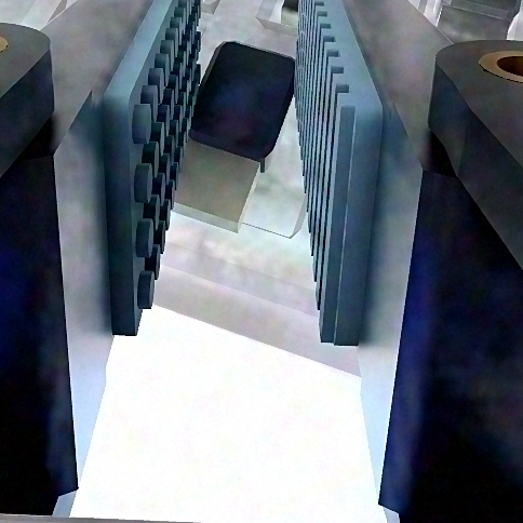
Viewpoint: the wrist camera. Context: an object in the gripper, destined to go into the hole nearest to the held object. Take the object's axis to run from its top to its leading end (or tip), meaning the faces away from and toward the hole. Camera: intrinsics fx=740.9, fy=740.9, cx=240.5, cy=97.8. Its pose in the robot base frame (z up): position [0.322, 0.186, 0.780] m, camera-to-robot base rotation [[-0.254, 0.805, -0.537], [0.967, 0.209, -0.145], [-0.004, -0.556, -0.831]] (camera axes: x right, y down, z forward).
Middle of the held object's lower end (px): (233,142)
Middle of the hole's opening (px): (270,127)
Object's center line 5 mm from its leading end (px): (232,127)
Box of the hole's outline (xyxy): [175, 33, 355, 239]
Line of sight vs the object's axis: 26 degrees
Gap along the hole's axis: 1 mm
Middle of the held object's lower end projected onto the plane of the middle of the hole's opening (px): (233,145)
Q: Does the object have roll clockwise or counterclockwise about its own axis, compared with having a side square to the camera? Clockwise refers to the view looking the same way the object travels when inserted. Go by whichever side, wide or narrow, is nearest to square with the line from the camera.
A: Clockwise
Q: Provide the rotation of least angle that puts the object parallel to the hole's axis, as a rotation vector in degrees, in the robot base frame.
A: [1, -4, 0]
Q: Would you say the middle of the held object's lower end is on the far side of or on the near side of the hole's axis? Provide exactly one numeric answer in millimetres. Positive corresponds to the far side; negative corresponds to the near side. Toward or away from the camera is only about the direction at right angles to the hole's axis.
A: -4
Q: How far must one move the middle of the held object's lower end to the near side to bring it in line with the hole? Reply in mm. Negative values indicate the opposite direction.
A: -4
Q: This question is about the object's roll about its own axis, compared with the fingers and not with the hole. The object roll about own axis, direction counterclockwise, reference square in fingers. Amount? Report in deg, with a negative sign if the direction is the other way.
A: -17
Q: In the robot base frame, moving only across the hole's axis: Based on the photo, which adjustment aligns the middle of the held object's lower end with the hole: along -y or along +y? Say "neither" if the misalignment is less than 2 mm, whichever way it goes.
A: +y
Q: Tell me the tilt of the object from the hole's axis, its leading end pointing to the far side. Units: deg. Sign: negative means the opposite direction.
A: 4
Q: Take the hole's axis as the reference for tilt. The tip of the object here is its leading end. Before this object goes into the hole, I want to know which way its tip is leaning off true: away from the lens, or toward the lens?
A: Away from the lens
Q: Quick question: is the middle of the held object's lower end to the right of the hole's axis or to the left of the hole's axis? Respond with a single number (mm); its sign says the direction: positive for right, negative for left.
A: -6
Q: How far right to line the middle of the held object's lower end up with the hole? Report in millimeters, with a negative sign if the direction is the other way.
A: 6
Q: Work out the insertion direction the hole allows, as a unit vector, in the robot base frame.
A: [0.00, 0.00, -1.00]
